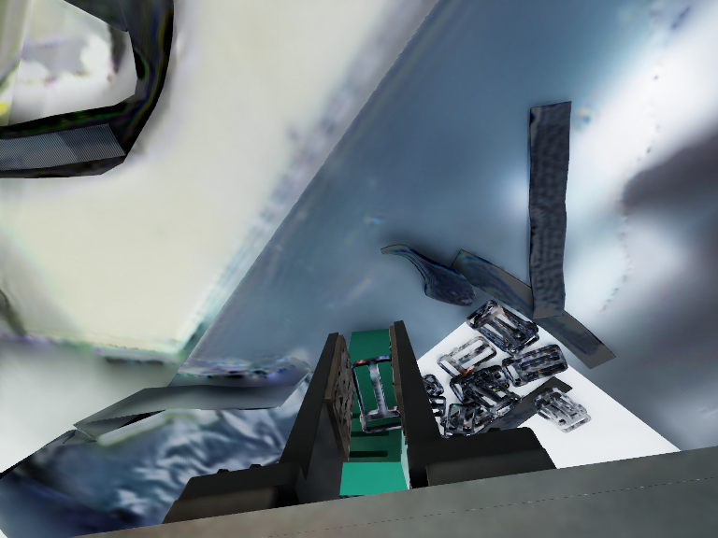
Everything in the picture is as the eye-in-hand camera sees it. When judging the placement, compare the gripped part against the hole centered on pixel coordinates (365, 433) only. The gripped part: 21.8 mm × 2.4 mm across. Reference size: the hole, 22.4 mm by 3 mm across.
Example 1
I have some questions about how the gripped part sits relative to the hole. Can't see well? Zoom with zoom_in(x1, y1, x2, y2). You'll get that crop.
zoom_in(300, 310, 490, 500)
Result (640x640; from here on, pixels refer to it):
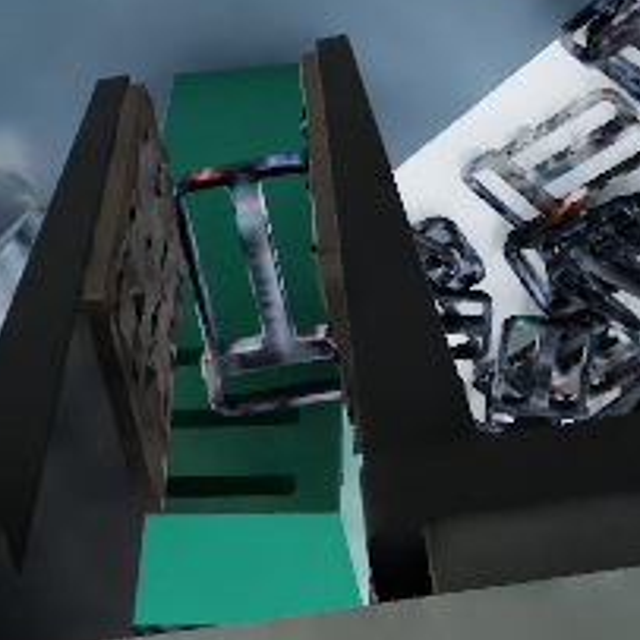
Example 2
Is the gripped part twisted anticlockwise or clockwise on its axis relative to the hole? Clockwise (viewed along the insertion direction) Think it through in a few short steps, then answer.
Across its leading end, its midline runs from [216, 415] to [372, 387]
Matched to the hole, that would run from [217, 406] to [373, 396]
So it's rolled about 9° anticlockwise
Answer: Anticlockwise
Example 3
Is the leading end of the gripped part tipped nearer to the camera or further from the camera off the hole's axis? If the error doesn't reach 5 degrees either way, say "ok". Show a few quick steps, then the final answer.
If it were straight, the gripped part would be seen about 39° from end-on
It's seen about 52° from end-on
Its back end leans 52 - 39 = 13° further from the camera, so its leading end points nearer to the camera
Answer: Nearer
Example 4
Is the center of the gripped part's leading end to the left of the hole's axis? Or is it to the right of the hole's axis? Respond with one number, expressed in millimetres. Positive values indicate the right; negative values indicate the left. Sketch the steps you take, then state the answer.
Leading end at [294, 401], hole at [219, 417]
Gap along the axis ≈ 5.2 mm
Pushed straight in, it lands at [300, 426]
Its miss has a component of 75.7 px to the right
Scale that way ≈ 7.33 px/mm
Offset = 75.7 / 7.33 = 10.3 mm
Answer: +10.3
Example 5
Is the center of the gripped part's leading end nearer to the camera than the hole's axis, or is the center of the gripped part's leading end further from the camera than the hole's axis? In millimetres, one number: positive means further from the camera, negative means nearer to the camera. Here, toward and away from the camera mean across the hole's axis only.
-5.3
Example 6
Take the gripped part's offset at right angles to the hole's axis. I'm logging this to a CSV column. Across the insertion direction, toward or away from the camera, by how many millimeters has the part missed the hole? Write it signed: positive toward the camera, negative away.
5.3
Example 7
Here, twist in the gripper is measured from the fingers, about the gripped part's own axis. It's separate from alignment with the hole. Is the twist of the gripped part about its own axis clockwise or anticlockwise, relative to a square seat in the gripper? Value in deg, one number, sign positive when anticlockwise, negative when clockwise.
+2
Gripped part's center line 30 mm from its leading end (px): [248, 205]
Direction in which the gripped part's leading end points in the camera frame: [0.22, 0.94, 0.26]
